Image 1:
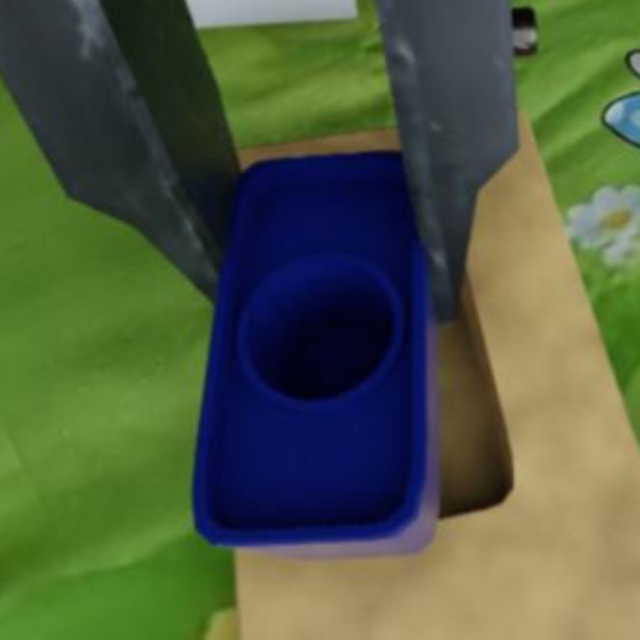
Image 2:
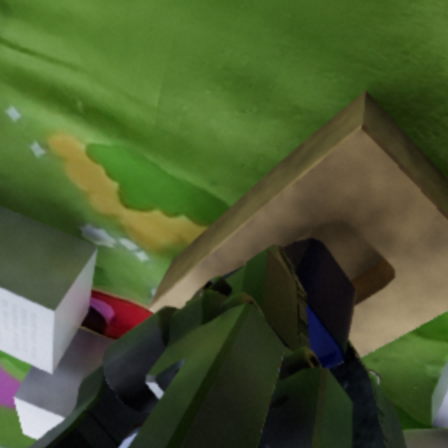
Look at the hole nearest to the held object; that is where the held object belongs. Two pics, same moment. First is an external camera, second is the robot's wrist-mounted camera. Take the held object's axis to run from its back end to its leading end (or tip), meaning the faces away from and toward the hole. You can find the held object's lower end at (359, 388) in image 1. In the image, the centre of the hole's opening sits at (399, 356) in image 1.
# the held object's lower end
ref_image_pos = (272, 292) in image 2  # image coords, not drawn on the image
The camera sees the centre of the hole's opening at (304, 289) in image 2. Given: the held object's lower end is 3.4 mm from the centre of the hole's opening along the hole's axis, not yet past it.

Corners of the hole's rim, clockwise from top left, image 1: (294, 235), (452, 210), (524, 501), (331, 542)
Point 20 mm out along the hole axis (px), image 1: (393, 294)
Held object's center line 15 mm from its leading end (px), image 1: (336, 351)
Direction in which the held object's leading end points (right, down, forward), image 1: [0.08, 0.47, 0.88]
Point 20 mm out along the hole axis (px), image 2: (293, 341)
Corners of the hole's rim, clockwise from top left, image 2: (215, 302), (335, 211), (403, 276), (280, 350)
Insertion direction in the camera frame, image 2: [0.19, -0.68, 0.71]
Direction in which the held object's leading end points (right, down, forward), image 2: [0.29, -0.62, 0.73]
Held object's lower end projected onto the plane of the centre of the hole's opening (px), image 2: (275, 284)
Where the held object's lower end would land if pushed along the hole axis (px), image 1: (361, 396)
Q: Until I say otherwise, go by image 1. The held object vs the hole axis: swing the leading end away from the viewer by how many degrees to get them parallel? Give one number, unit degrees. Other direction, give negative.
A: -2
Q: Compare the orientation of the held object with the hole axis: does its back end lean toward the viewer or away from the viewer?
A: Toward
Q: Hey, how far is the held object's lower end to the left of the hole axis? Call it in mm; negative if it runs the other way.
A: 6.5
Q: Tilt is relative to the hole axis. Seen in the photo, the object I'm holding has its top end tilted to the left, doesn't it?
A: Yes
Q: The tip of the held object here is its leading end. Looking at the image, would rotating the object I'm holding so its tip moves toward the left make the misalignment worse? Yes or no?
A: No
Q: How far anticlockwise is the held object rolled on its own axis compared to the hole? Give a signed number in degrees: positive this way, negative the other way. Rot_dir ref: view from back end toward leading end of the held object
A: -10
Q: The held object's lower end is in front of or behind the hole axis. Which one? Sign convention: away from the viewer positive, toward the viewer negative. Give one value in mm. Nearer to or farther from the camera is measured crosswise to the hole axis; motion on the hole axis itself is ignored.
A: -5.4
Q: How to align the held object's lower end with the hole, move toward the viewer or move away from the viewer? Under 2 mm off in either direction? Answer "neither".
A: Away
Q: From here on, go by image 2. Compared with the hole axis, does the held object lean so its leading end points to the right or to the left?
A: Right
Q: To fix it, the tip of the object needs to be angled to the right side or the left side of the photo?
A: It needs to be angled to the left side.
